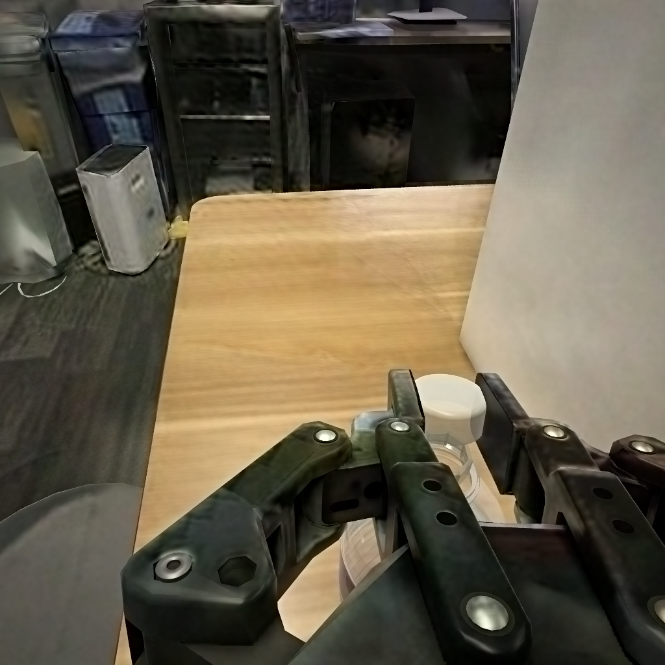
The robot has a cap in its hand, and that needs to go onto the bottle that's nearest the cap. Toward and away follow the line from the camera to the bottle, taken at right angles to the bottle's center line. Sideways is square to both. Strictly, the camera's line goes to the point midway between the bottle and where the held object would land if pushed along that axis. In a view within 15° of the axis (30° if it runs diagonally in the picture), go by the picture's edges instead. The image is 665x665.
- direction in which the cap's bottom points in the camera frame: [-0.01, 0.90, 0.43]
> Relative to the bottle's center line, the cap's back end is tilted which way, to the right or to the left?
left
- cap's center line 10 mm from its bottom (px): [447, 395]
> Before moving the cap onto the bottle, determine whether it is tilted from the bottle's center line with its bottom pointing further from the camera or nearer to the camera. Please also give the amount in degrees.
13 degrees nearer
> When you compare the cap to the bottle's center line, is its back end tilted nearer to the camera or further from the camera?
further
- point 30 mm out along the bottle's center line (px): [459, 390]
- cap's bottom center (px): [443, 421]
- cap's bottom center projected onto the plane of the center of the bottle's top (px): [436, 449]
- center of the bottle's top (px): [443, 451]
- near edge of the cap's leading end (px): [436, 444]
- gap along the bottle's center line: 15 mm
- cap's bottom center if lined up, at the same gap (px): [450, 423]
